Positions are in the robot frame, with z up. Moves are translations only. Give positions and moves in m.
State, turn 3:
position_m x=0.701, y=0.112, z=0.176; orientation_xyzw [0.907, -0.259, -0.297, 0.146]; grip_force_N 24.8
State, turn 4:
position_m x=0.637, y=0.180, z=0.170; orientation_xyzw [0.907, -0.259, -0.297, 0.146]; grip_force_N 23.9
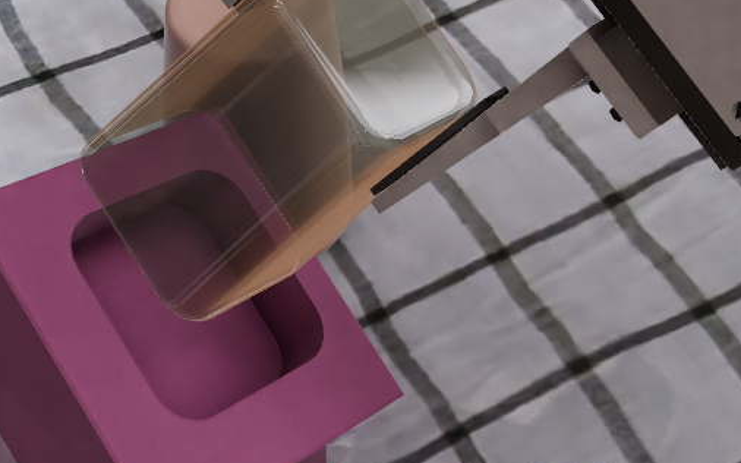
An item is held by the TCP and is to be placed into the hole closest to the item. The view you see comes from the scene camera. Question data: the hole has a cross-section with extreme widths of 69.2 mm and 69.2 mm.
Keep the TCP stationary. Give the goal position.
x=0.637, y=0.180, z=0.170

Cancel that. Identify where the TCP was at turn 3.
x=0.701, y=0.112, z=0.176

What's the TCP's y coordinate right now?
0.180 m
